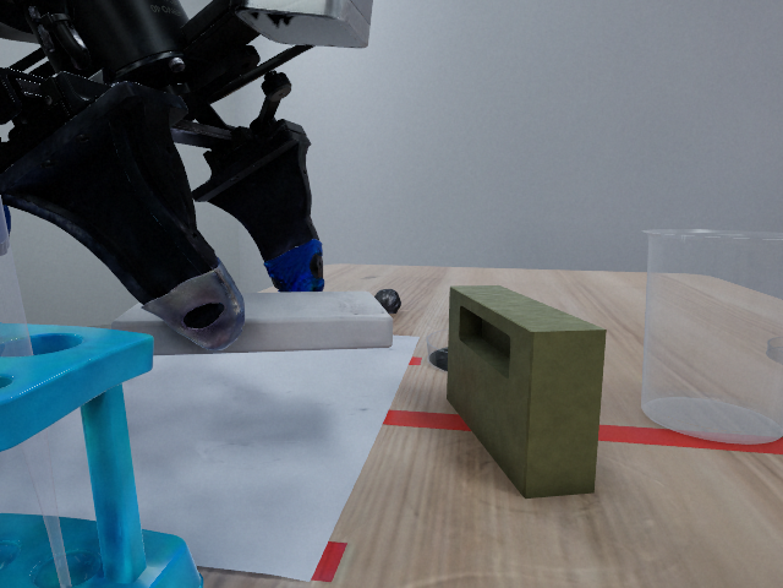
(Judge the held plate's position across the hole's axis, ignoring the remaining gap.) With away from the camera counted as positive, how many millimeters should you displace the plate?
-2.6 mm
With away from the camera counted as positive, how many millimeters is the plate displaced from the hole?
2.6 mm
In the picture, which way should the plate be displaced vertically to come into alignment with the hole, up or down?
Down
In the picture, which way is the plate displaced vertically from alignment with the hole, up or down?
Up
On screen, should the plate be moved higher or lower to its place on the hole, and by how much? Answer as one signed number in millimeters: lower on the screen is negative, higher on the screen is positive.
-10.7 mm
